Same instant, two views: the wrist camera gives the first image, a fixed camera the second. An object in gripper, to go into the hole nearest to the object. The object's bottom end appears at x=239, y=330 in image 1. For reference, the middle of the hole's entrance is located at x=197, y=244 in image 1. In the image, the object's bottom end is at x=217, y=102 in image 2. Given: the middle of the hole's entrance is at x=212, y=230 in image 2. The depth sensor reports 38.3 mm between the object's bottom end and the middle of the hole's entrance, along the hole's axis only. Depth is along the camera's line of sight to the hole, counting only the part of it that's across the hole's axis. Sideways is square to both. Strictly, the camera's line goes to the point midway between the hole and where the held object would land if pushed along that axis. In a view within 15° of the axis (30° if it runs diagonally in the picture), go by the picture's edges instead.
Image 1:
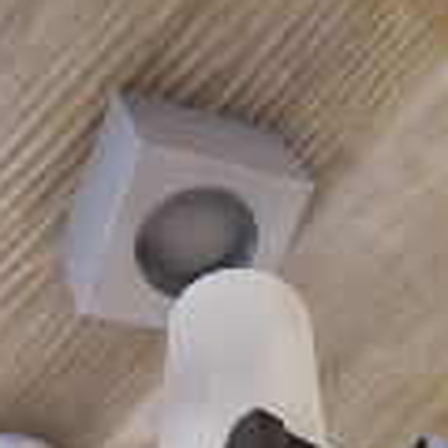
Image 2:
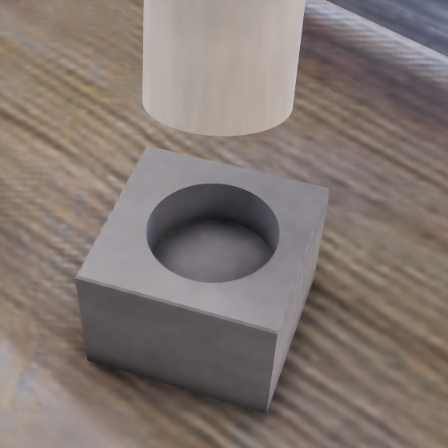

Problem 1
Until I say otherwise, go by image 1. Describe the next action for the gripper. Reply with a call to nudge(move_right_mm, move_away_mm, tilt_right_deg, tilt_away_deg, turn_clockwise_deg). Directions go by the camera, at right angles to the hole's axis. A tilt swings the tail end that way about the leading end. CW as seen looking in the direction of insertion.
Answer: nudge(0.3, 0.1, 13, 9, 0)
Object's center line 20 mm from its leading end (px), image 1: x=241, y=381
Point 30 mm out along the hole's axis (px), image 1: x=230, y=309
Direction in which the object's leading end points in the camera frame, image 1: [-0.07, -0.33, 0.94]
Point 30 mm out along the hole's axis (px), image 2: x=216, y=134
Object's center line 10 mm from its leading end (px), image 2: x=220, y=54
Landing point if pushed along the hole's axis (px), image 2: x=212, y=229
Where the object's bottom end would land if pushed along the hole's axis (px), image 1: x=195, y=245
